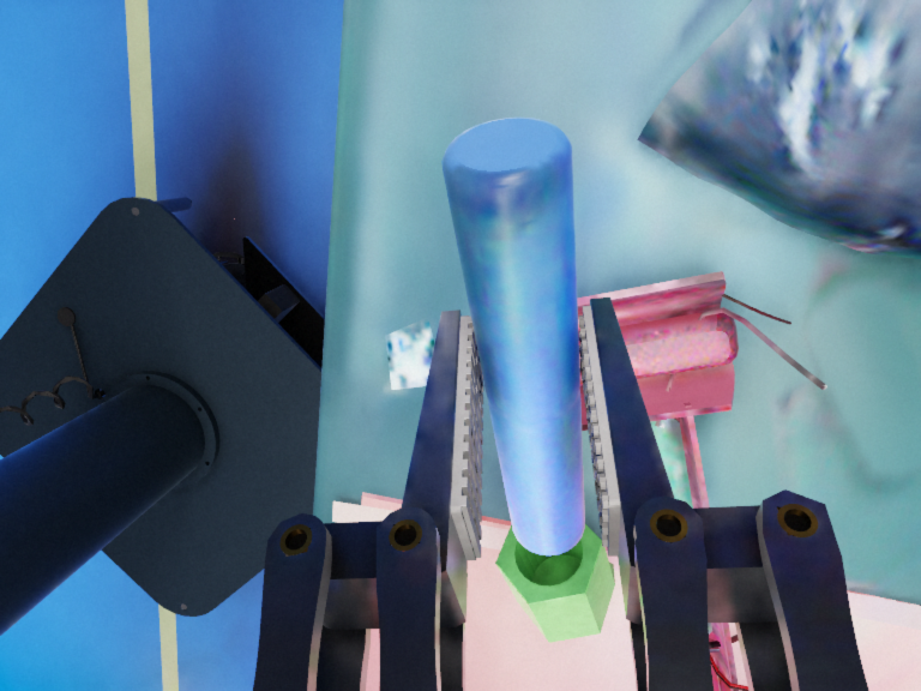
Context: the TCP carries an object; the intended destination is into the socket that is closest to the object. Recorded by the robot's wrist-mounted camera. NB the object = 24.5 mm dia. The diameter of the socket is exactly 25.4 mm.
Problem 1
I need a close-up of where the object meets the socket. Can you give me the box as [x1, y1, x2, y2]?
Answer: [390, 360, 700, 670]
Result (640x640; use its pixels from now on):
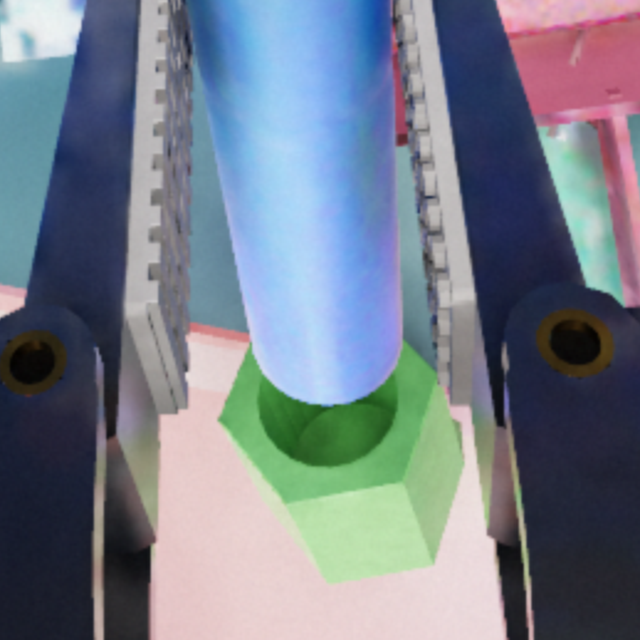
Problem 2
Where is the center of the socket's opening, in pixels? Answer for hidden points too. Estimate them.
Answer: [326, 396]
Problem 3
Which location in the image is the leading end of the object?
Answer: [327, 340]
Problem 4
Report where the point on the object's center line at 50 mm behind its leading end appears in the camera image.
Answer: [306, 160]
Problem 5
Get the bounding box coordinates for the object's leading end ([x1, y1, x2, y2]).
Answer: [255, 277, 400, 409]
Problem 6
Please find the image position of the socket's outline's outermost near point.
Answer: [353, 462]
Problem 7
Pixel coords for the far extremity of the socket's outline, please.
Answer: [302, 336]
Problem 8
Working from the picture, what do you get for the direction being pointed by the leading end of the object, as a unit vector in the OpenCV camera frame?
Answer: [0.15, 0.70, 0.70]
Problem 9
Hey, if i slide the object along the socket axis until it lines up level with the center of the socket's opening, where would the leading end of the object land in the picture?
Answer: [351, 403]
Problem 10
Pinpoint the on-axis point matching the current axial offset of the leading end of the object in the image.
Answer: [300, 334]
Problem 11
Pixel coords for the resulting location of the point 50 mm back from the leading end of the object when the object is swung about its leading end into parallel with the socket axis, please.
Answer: [262, 176]
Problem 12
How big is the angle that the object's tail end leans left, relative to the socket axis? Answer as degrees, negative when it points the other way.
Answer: -7.4
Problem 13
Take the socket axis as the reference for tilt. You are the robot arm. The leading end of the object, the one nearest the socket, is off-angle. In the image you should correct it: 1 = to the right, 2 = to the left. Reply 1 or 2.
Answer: 1
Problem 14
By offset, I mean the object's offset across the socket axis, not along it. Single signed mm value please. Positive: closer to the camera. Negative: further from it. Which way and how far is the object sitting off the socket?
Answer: 2.9
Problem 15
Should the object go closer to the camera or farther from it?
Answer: Farther
